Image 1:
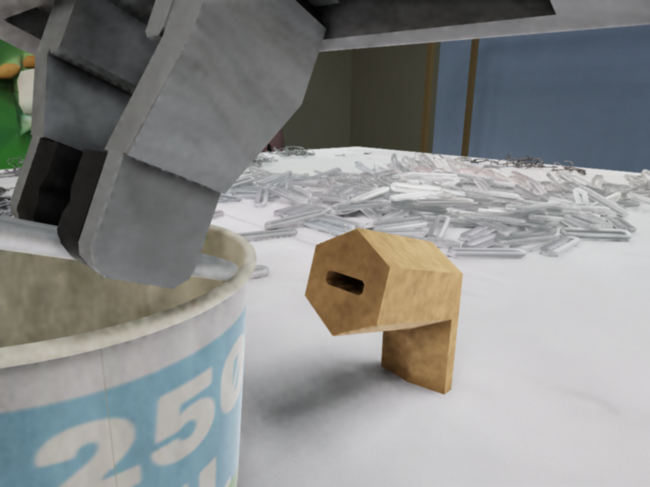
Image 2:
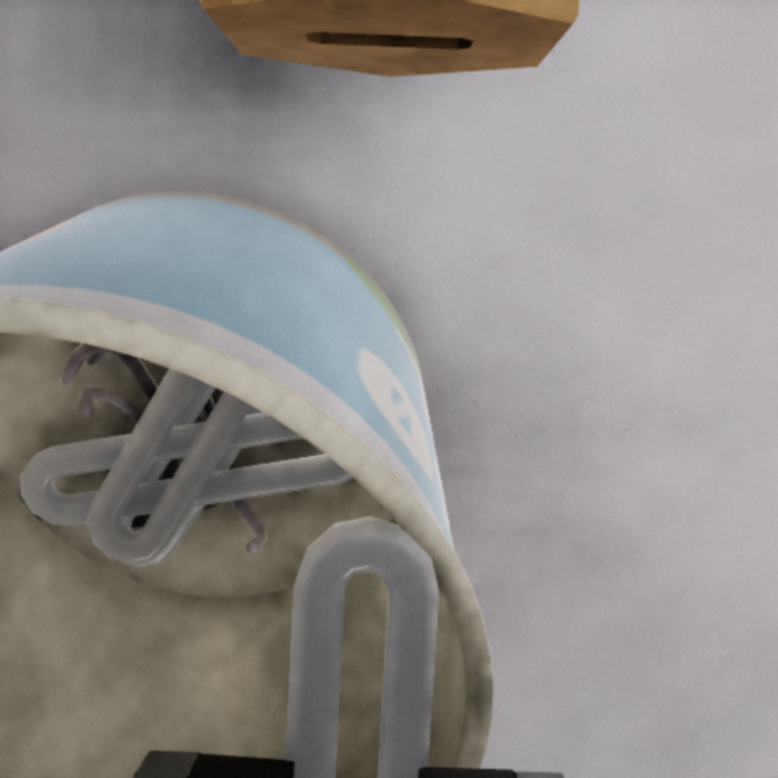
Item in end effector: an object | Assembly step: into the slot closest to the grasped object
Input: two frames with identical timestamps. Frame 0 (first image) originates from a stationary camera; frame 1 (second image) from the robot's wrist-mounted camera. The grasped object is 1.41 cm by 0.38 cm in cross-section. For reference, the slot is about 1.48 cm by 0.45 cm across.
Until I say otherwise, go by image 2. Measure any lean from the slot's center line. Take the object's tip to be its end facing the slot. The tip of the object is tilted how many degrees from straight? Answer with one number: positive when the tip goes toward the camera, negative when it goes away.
-5°
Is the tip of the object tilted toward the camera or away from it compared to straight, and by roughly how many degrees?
Away from the camera, 5°
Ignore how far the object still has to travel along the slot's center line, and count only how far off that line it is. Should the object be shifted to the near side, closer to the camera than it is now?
No
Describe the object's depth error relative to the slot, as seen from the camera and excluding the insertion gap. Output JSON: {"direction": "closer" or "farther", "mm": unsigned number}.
{"direction": "closer", "mm": 2.0}
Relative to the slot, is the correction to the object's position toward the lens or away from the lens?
Away from the lens
